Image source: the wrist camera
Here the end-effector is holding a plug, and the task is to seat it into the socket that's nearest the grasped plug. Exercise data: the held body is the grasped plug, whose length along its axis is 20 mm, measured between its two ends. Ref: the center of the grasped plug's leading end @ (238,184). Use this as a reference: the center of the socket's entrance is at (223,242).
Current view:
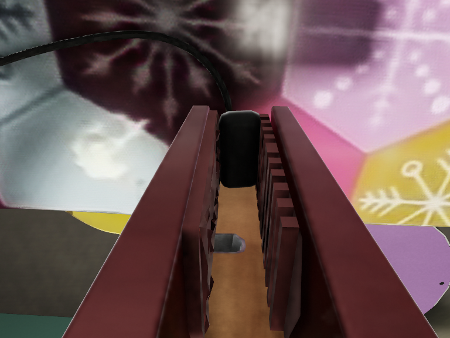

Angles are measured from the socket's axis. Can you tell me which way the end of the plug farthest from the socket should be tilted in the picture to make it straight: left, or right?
Right
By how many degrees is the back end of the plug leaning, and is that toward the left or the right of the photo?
6°, toward the left.
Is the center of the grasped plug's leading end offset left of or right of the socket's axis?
Right
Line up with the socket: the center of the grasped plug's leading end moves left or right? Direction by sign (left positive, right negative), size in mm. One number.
2
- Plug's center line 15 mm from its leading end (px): (240,131)
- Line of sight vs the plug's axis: 56 degrees
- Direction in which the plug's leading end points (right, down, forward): [0.00, 0.85, 0.52]
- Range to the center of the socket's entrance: 9.4 cm
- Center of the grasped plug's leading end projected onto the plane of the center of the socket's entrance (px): (229,243)
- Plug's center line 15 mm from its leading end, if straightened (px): (246,131)
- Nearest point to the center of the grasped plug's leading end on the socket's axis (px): (232,184)
